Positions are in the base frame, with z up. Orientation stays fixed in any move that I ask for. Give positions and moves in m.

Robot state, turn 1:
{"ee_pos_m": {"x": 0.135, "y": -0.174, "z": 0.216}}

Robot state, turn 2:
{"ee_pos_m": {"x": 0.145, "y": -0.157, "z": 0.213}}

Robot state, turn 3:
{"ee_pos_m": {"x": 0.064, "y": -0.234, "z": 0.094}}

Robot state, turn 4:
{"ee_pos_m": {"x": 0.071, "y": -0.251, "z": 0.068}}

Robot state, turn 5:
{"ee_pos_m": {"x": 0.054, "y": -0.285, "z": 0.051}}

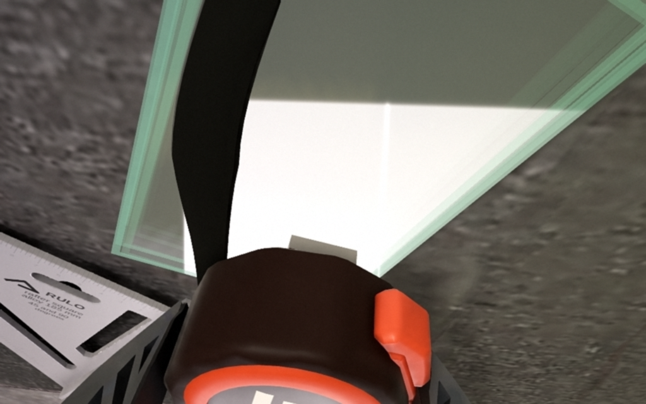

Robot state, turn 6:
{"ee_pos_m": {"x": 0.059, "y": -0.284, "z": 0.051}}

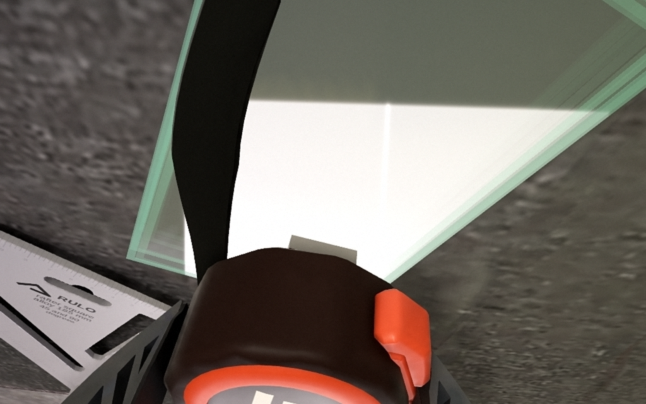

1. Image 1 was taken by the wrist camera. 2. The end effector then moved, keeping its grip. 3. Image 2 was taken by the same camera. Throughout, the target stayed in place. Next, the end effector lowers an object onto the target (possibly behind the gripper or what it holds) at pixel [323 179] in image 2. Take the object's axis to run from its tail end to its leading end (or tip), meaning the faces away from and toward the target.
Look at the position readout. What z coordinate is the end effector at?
0.051
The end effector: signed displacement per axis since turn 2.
{"x": -0.086, "y": -0.127, "z": -0.162}
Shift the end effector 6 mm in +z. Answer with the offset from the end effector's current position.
{"x": 0.000, "y": 0.000, "z": 0.006}
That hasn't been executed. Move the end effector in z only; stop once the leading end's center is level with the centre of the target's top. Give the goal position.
{"x": 0.059, "y": -0.284, "z": 0.038}
